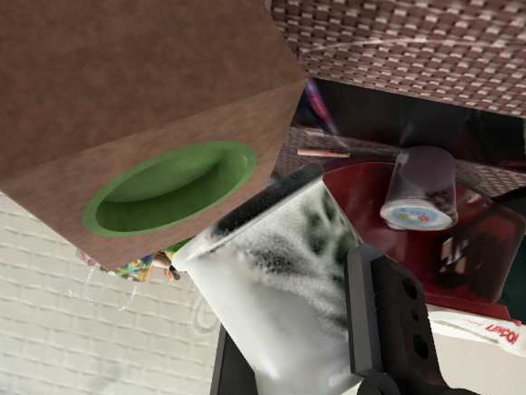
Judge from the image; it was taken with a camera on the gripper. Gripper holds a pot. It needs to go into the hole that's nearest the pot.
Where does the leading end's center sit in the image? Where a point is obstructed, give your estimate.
(244, 209)

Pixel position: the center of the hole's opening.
(177, 194)

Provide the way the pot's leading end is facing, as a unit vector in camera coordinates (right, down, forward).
[-0.56, -0.83, 0.00]

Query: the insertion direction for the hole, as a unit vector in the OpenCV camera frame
[-0.45, -0.87, 0.21]

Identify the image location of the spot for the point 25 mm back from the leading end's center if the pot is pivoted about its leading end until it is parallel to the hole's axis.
(275, 270)

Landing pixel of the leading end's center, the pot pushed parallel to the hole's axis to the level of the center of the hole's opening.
(217, 154)

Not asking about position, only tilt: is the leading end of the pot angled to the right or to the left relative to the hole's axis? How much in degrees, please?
8.5 degrees left

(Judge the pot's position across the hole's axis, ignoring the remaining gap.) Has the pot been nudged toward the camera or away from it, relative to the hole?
Toward it

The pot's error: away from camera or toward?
Toward the camera.

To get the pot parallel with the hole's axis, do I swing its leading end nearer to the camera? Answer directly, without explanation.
no

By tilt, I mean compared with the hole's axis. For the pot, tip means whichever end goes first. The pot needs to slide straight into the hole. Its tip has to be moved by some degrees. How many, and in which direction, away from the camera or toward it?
11.1 degrees, away from the camera.
